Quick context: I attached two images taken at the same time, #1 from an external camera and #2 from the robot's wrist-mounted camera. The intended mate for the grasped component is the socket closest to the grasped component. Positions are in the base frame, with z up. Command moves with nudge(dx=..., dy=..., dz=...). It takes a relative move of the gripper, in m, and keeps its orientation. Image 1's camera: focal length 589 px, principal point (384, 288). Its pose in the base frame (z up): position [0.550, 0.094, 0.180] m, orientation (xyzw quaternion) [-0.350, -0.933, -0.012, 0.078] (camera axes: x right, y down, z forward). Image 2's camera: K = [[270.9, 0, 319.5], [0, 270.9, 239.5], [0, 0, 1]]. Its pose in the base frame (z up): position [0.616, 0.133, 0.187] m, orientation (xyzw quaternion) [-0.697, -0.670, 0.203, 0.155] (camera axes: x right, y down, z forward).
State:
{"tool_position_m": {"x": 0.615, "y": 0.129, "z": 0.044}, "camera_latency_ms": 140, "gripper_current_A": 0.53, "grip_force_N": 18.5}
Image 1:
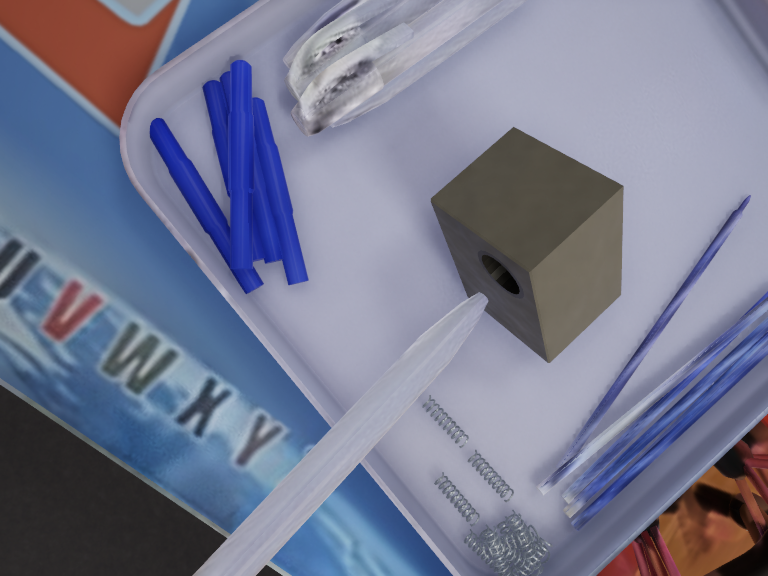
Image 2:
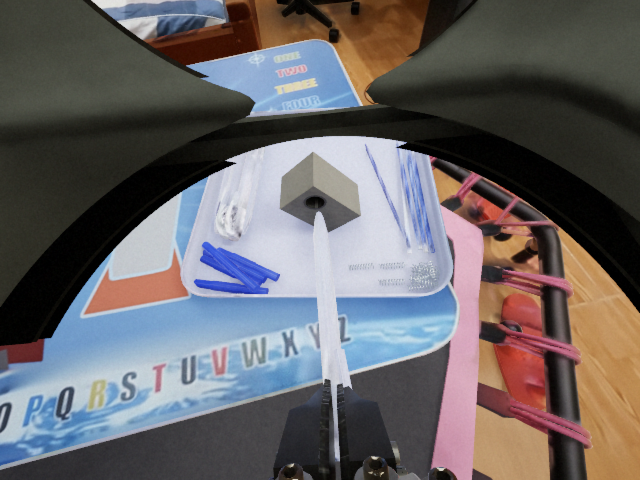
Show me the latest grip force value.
18.5 N
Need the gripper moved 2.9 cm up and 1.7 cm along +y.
nudge(dx=0.000, dy=0.017, dz=0.029)
